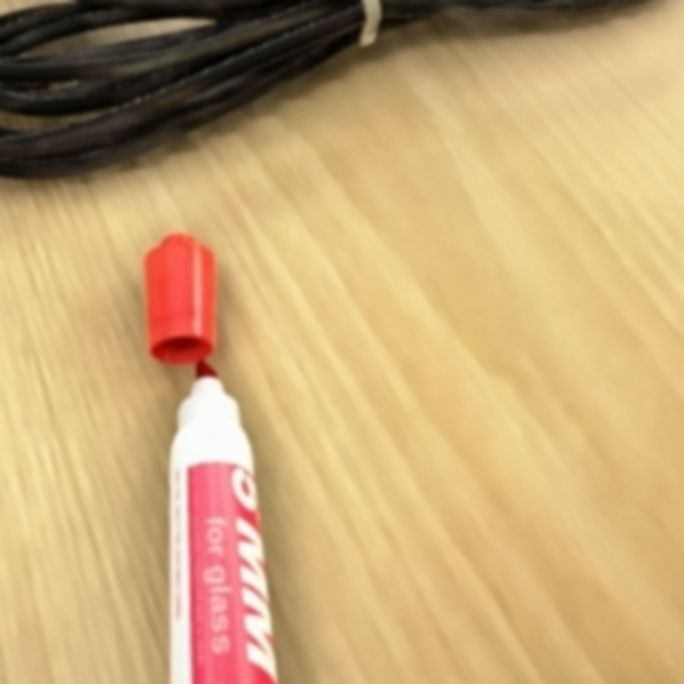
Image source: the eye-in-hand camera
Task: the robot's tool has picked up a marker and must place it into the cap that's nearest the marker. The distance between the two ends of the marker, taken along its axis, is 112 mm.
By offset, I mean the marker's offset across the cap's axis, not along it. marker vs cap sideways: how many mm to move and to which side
4.8 mm, left
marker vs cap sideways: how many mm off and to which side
4.8 mm, right
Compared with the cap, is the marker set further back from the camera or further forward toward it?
Further back
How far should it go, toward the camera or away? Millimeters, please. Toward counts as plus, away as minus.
+3.0 mm
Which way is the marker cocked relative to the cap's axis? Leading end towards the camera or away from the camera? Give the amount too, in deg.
away, 16°
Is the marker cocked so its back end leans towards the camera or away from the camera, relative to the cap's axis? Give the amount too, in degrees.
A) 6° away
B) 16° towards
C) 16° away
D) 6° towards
B
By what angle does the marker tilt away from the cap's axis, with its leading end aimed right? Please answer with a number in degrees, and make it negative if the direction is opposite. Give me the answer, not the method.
0
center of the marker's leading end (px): (202, 363)
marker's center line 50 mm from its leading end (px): (214, 583)
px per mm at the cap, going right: 4.4
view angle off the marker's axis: 49°
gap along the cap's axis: 1.9 mm
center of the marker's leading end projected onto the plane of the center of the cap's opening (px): (202, 355)
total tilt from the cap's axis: 16°
